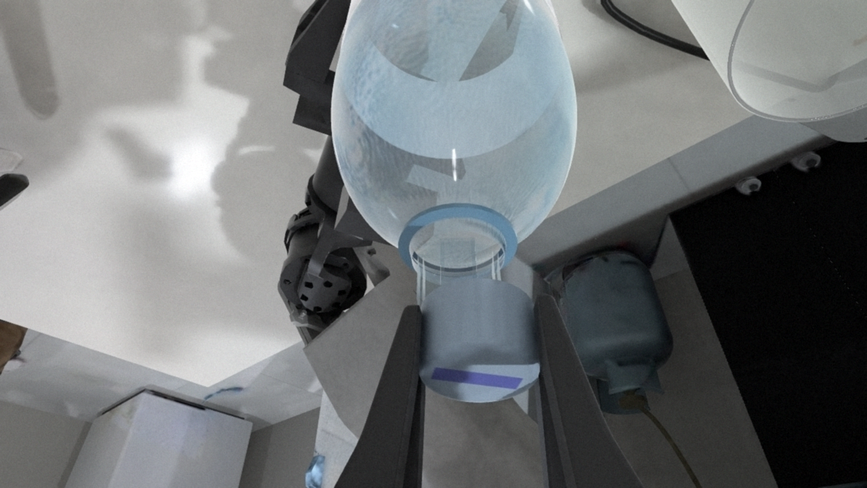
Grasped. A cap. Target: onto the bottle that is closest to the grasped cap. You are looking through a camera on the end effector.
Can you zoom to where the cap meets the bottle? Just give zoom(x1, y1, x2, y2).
zoom(360, 240, 590, 470)
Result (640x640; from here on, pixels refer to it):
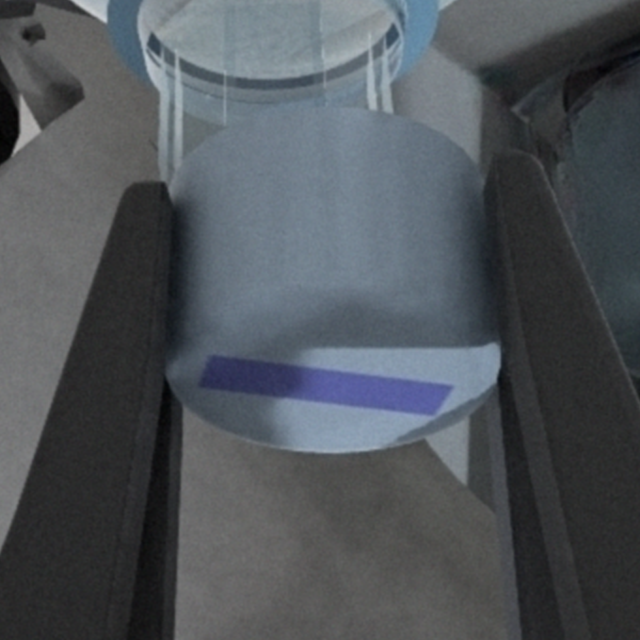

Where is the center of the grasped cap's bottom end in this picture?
(325, 206)

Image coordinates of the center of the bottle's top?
(278, 185)

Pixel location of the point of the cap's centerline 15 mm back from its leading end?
(331, 356)

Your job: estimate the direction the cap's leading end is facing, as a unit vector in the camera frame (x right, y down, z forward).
[0.03, -0.73, 0.68]

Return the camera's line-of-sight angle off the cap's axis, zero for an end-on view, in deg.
55°

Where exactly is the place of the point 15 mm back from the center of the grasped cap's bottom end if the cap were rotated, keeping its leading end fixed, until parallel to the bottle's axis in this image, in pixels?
(335, 362)

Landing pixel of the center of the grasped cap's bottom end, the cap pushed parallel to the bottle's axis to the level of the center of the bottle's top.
(324, 187)

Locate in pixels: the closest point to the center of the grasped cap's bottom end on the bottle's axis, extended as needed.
(279, 204)
